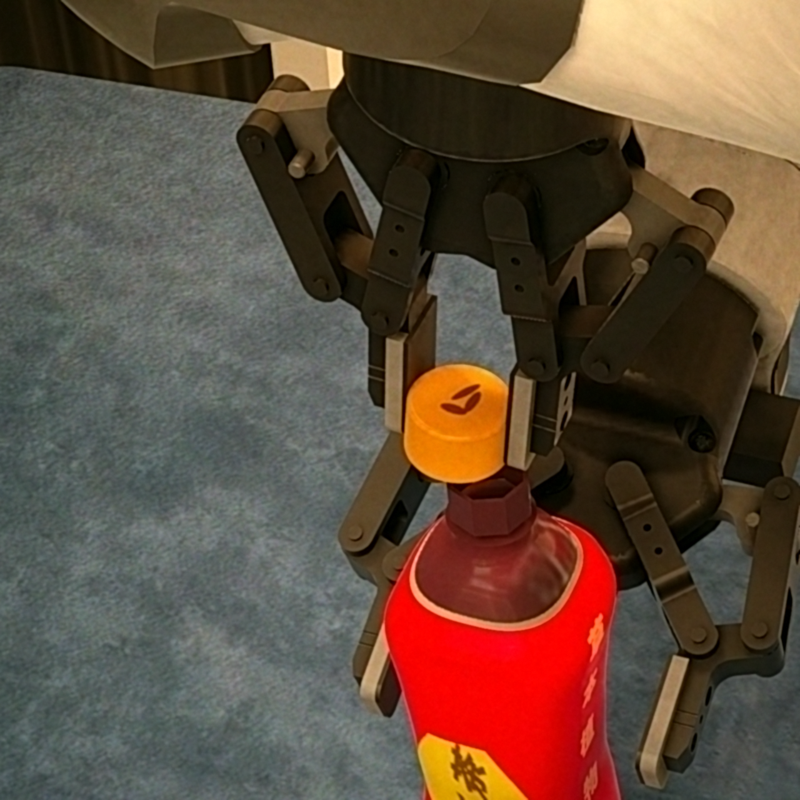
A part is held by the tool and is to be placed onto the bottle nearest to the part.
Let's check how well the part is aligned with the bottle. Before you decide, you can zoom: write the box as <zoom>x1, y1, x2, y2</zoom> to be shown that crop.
<zoom>350, 350, 570, 570</zoom>
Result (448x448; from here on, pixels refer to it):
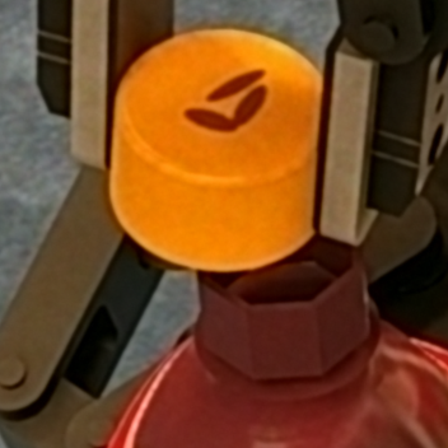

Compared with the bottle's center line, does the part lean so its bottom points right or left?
Left

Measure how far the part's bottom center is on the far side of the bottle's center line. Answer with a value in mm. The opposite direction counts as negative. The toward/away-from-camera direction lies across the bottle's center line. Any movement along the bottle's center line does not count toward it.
1.1

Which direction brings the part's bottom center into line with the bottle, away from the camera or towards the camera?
Towards

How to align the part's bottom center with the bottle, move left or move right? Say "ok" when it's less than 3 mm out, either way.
Right

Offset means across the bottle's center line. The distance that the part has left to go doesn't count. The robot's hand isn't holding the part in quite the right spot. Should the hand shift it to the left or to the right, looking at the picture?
It should shift it to the right.
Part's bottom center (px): (219, 192)
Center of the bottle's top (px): (279, 249)
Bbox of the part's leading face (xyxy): [110, 114, 327, 272]
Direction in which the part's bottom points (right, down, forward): [-0.03, 0.70, 0.71]
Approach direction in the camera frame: [0.09, 0.70, 0.71]
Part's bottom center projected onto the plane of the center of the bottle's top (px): (225, 249)
